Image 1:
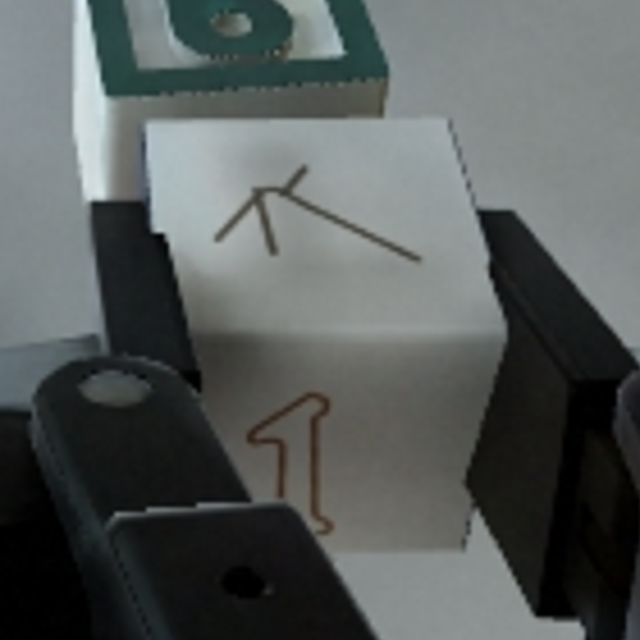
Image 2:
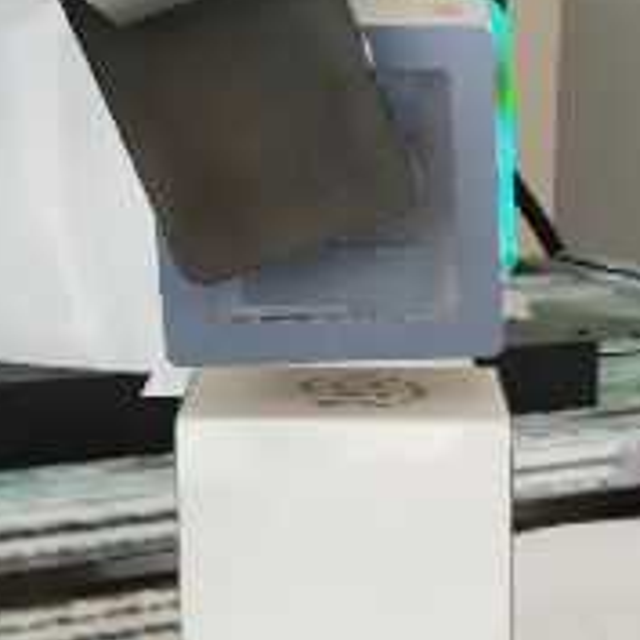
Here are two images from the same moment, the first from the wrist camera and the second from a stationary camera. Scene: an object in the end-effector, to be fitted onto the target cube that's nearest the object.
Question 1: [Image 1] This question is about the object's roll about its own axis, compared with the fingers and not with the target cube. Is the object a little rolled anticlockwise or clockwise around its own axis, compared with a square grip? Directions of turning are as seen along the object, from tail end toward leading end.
anticlockwise
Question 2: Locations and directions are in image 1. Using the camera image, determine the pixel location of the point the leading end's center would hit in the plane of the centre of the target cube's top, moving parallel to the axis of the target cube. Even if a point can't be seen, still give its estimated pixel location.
x=270, y=189
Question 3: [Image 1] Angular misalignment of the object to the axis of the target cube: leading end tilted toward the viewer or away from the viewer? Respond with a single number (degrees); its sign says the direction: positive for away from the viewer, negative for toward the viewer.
4
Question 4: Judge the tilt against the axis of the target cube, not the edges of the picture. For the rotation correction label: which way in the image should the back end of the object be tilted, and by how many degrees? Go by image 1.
Right, 3°
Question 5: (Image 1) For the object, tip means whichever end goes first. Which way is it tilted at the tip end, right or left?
right
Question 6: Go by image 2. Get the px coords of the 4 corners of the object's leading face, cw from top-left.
x=194, y=296, x=493, y=288, x=504, y=357, x=166, y=368
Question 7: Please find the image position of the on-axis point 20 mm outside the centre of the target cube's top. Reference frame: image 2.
x=348, y=180
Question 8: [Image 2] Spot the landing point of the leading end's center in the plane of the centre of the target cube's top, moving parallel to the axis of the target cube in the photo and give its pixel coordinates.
x=341, y=382
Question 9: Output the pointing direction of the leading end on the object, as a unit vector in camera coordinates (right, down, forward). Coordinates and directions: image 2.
[-0.02, 0.96, 0.29]
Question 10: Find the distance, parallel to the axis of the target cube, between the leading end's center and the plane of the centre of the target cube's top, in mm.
5.6 mm
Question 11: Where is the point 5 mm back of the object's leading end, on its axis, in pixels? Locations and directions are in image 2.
x=339, y=274
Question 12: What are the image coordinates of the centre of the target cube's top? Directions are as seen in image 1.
x=240, y=195
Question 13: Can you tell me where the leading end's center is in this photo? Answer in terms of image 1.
x=281, y=227
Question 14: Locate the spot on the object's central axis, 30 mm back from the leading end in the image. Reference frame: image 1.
x=326, y=450
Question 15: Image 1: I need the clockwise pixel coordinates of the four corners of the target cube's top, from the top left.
x=103, y=98, x=395, y=77, x=362, y=282, x=100, y=302
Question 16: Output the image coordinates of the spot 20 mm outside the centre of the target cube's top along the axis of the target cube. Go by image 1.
x=277, y=337
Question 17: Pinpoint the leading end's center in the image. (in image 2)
x=342, y=325
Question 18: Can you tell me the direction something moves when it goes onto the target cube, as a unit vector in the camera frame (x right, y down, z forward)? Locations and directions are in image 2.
[-0.06, 0.97, 0.22]
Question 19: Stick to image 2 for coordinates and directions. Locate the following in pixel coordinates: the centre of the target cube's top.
x=347, y=389
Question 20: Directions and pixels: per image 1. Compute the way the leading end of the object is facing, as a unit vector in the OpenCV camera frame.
[0.00, -0.61, 0.80]
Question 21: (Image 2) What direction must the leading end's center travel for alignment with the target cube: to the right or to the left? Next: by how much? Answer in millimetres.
right, 0.6 mm
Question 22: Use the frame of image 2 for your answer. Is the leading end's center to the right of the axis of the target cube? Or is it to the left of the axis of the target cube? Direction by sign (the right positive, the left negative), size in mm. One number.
-0.6
